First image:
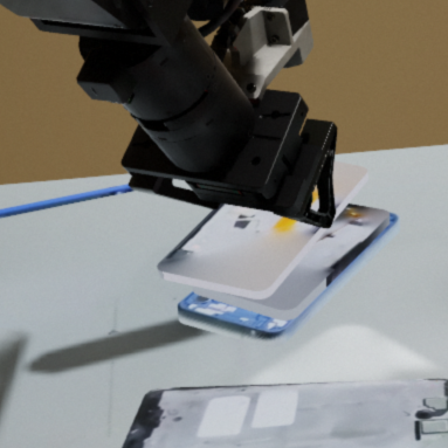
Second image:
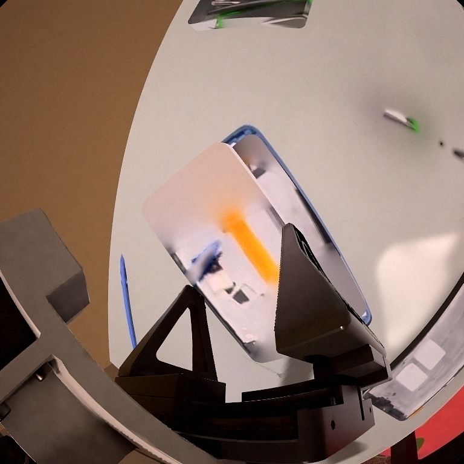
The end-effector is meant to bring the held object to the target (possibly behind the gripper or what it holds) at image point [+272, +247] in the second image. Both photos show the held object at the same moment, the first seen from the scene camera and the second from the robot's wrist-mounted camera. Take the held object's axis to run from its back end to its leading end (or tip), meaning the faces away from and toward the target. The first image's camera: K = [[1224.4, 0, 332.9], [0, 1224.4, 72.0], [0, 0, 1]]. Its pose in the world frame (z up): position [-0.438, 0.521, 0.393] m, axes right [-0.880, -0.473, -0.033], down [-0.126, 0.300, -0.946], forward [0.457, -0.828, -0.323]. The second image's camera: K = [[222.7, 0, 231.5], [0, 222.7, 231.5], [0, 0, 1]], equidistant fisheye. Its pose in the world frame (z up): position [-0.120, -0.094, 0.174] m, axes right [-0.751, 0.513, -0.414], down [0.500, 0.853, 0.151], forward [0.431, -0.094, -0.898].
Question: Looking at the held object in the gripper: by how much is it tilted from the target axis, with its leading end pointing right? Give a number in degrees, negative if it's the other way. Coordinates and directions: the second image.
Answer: -3

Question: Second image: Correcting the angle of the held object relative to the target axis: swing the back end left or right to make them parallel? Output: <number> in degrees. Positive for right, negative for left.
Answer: -3

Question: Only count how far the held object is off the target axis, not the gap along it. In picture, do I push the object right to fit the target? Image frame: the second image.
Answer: Yes

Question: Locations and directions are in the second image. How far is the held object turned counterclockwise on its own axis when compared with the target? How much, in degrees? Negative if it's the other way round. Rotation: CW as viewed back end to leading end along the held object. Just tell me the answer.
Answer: 1

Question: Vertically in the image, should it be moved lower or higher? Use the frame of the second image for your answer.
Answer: Higher

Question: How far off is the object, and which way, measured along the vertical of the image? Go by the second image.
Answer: 11.2 mm toward the bottom

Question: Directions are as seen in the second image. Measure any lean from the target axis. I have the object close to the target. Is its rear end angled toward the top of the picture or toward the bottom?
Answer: Bottom

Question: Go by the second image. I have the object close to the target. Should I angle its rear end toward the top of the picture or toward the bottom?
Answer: Top
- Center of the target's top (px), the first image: [297, 247]
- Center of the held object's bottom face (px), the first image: [271, 222]
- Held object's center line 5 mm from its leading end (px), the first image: [269, 215]
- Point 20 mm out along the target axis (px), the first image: [295, 218]
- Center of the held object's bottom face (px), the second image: [244, 267]
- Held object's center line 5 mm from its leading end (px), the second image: [241, 271]
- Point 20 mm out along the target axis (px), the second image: [263, 254]
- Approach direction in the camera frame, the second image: [0.41, -0.15, 0.90]
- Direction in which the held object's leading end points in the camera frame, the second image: [0.36, -0.29, 0.89]
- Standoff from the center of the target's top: 14.7 mm
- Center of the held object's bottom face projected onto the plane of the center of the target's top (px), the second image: [251, 261]
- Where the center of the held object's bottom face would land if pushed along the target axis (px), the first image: [272, 242]

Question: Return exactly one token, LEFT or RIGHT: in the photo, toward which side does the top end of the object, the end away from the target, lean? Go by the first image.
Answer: LEFT

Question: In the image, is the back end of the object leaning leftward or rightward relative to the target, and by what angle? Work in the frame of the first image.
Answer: Leftward, 6°
